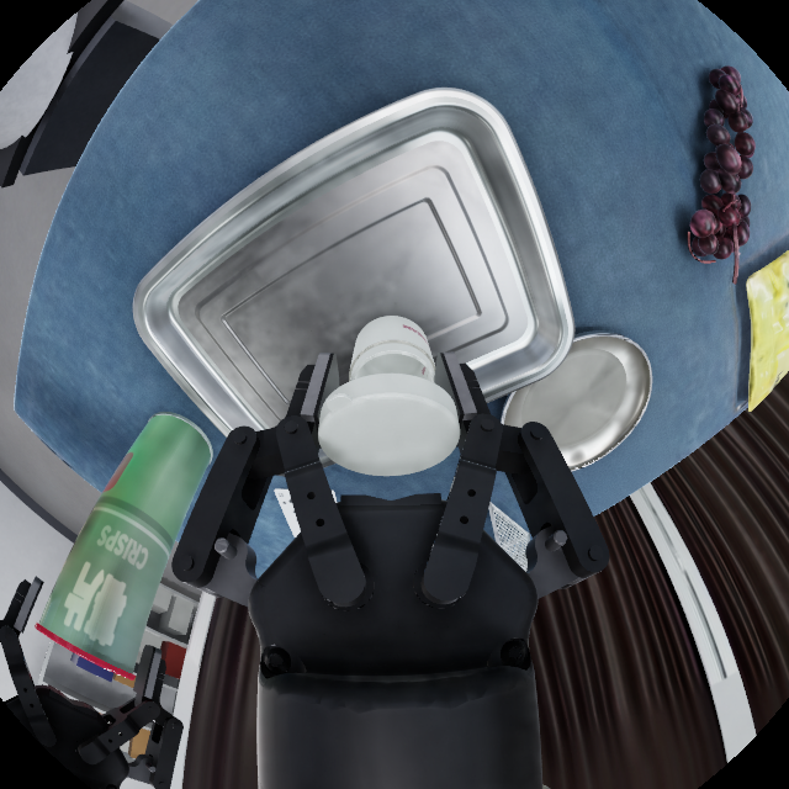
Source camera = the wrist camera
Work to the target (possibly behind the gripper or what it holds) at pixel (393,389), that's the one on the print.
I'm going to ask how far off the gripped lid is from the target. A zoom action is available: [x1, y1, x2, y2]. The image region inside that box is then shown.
[240, 260, 520, 540]
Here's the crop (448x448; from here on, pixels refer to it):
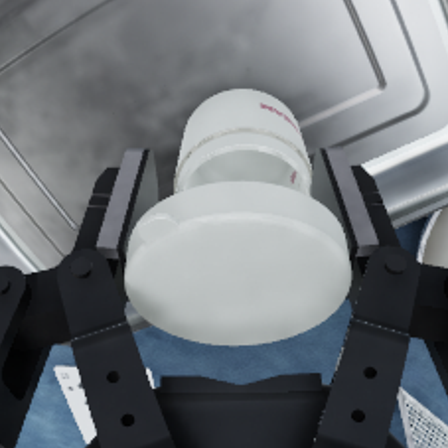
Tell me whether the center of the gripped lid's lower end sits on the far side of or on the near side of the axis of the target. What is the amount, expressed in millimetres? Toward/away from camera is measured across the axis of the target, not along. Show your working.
Leading end at (237, 257), target at (245, 207)
Gap along the axis ≈ 42.7 mm
Pushed straight on, it lands at (235, 169)
Its miss has a component of 38.3 px to the near side
Scale that way ≈ 2.69 px/mm
Offset = 38.3 / 2.69 = 14.2 mm
So: Near side, 14.2 mm
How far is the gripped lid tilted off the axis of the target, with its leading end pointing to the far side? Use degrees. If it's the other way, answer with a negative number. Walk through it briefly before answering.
Leading end at (237, 257)
10 mm back along its center line: (238, 292)
If it were straight, that would be at (238, 285)
The difference has a component of 7.2 px to the far side
At about 3.18 px/mm, that's 7.2 / 3.18 = 2.3 mm
Its back end leans asin(2.3 / 10) = 13° that way, so its leading end points to the near side
So: -13
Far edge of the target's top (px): (246, 261)
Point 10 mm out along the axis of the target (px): (245, 225)
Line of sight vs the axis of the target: 34°
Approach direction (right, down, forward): [-0.03, -0.57, 0.82]
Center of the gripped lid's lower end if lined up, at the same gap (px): (249, 299)
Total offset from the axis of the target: 14.5 mm
